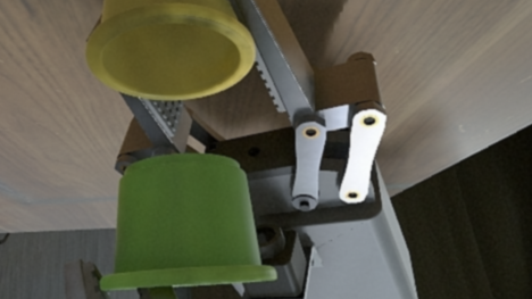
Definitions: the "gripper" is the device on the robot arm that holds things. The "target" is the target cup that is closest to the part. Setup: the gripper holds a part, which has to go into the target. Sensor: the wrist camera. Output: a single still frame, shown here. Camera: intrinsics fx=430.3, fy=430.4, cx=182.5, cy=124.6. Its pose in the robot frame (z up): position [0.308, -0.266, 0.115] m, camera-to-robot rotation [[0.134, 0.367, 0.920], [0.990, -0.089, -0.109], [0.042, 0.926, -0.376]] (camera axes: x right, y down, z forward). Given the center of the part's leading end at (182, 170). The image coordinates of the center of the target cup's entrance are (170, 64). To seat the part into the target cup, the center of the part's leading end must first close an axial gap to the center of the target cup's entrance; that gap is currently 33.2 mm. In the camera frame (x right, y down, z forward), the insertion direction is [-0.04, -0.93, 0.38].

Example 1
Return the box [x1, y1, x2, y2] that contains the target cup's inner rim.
[102, 24, 240, 95]

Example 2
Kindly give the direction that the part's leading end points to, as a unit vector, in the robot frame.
[-0.02, -0.01, -1.00]

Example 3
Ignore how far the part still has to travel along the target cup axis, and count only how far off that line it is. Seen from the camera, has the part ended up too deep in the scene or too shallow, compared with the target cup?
Too deep

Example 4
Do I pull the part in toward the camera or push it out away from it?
Pull it in toward the camera, 8.6 mm.

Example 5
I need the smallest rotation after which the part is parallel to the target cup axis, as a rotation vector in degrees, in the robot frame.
[1, -1, 0]

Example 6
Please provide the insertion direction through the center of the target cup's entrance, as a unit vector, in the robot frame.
[0.00, 0.00, -1.00]

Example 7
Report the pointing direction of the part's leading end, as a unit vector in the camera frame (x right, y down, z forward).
[-0.06, -0.93, 0.36]

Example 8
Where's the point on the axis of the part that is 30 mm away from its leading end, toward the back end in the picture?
(187, 269)

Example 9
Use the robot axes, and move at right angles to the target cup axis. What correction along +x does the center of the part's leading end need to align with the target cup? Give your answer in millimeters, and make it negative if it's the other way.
-8.8

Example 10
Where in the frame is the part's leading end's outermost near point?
(182, 153)
